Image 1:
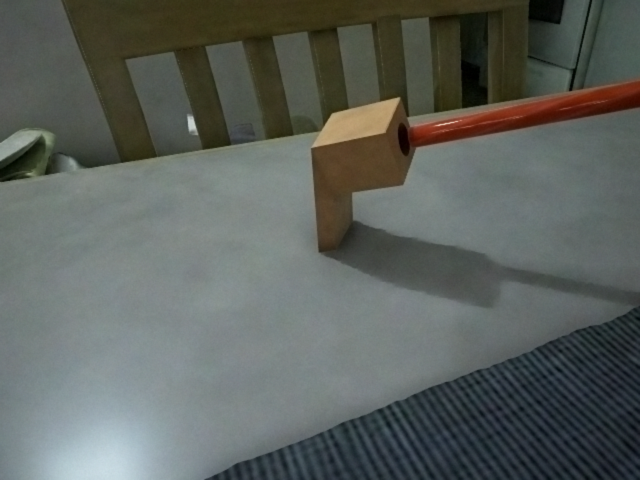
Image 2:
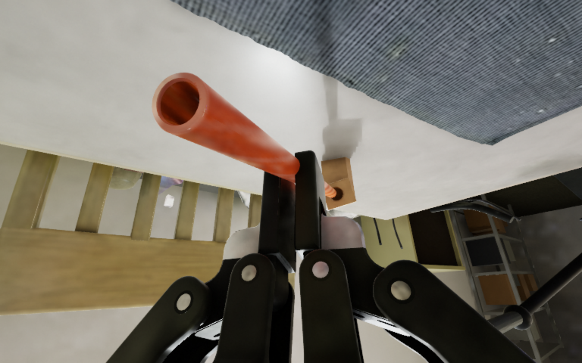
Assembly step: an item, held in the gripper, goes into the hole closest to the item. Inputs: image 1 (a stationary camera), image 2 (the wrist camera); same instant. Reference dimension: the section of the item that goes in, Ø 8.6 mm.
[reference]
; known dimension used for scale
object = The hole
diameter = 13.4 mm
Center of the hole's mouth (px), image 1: (404, 139)
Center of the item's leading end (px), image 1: (410, 137)
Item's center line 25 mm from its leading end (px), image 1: (474, 125)
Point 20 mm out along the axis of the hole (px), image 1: (454, 129)
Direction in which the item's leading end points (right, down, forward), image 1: [-0.88, 0.08, 0.47]
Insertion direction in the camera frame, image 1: [-0.87, 0.08, 0.50]
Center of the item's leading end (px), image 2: (331, 193)
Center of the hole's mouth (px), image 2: (335, 193)
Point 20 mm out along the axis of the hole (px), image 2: (334, 192)
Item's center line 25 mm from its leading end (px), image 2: (329, 191)
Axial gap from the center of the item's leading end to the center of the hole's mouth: 1.8 mm
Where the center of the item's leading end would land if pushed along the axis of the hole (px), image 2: (331, 193)
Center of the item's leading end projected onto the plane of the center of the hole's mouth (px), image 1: (406, 138)
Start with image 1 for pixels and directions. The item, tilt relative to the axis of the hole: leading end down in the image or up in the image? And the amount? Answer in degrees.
0°
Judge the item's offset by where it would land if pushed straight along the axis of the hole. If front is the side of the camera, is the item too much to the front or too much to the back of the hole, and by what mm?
Too much to the back, 3.7 mm.
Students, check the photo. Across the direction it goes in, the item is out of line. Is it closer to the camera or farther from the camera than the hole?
Farther
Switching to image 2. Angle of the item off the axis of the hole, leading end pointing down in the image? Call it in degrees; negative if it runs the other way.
1
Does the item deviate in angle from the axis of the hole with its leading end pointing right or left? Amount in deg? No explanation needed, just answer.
1° right
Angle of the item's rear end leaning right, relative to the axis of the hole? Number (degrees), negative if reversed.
-1
